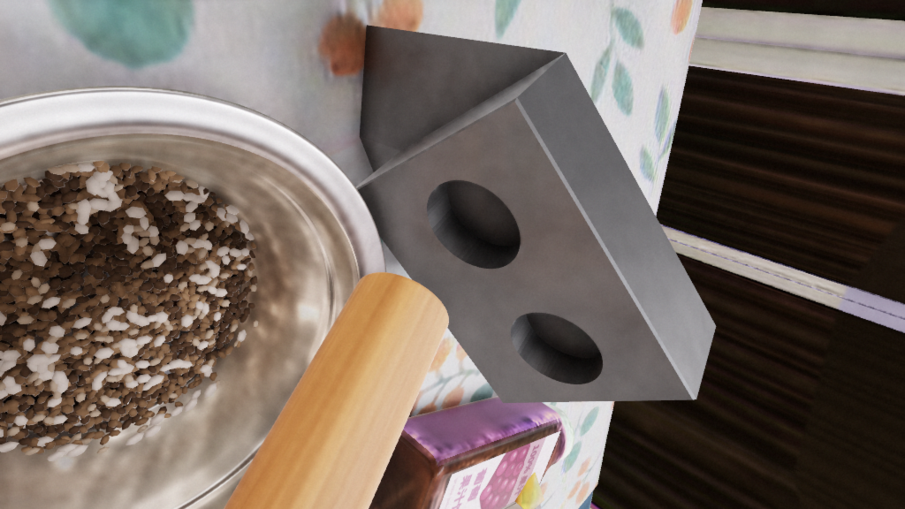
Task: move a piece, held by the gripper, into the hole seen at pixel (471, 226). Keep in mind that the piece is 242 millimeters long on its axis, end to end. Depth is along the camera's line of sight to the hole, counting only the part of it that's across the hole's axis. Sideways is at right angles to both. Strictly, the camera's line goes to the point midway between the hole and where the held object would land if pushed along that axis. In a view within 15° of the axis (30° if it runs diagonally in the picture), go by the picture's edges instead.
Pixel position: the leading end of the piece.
(403, 302)
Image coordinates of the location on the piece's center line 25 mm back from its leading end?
(362, 383)
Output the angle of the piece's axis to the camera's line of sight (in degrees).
60 degrees
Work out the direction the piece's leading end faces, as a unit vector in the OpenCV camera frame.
[0.34, -0.72, 0.61]
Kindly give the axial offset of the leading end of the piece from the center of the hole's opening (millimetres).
20.1 mm
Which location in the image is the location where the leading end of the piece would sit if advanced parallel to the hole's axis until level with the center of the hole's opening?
(442, 259)
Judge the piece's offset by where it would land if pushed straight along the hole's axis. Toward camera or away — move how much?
18.7 mm toward the camera.
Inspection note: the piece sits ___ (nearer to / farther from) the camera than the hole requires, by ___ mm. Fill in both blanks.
Farther from, 18.7 mm
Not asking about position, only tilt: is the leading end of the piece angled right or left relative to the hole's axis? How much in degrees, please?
Left, 12 degrees
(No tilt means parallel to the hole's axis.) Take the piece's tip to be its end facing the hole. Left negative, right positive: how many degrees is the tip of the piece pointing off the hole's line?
-12°
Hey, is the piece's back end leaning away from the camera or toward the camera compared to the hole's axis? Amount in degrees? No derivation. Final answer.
Away, 1 degree
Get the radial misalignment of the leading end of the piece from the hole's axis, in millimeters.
18.7 mm
